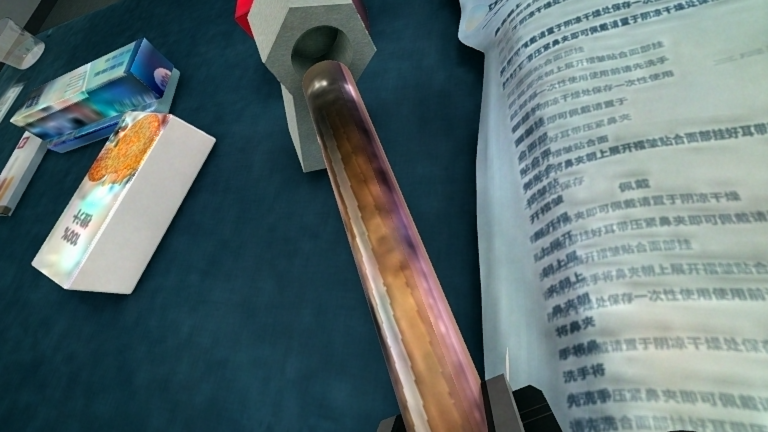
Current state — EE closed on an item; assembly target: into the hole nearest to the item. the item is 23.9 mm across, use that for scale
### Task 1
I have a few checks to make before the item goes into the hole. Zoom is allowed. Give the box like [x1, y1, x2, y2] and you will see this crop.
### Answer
[200, 0, 480, 280]
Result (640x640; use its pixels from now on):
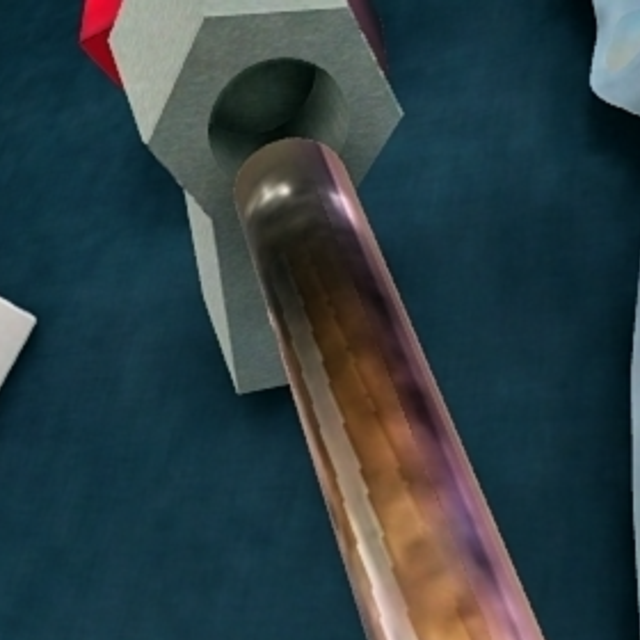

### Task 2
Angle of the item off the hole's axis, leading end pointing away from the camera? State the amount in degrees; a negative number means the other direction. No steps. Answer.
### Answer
0

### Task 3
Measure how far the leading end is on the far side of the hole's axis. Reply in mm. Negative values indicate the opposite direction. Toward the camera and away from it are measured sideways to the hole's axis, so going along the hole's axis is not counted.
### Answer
11
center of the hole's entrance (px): [280, 129]
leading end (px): [290, 186]
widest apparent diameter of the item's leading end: 114 px
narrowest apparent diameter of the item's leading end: 97 px
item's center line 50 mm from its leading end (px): [353, 361]
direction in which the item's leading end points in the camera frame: [-0.30, -0.81, 0.51]
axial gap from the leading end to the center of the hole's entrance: 2 mm
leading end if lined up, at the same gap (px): [283, 135]
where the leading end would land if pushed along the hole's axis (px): [287, 180]
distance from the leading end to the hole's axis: 12 mm
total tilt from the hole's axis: 4°
